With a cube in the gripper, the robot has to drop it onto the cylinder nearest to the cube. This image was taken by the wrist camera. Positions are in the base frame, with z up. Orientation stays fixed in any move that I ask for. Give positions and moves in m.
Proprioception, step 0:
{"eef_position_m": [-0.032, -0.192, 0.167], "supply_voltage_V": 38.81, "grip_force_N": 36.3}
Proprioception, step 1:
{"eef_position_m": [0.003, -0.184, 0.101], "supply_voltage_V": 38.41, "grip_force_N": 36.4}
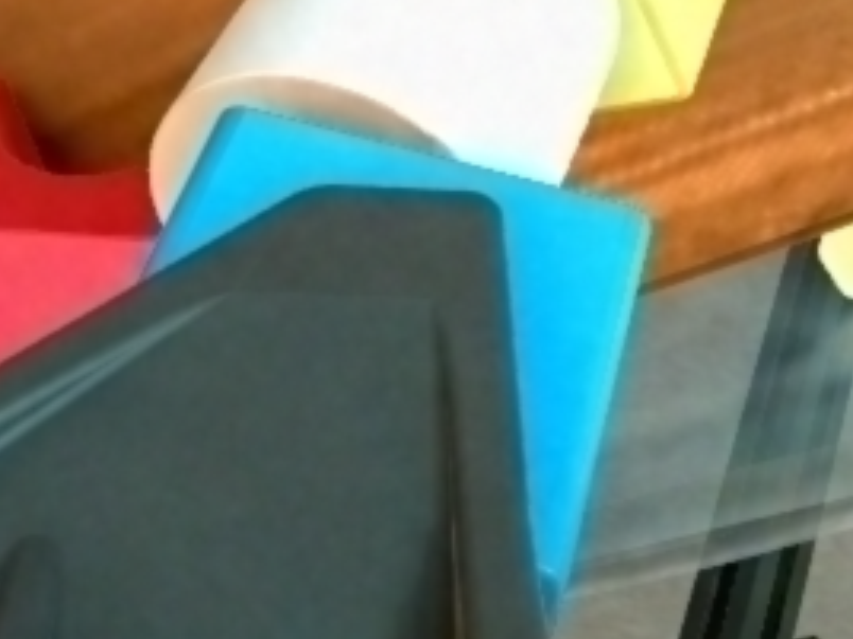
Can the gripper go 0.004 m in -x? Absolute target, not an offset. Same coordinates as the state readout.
[-0.001, -0.184, 0.101]
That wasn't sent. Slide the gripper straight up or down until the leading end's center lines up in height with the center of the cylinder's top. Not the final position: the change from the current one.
[0.000, 0.000, -0.005]
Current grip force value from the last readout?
36.4 N
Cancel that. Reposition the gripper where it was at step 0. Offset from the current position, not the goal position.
[-0.035, -0.008, 0.066]
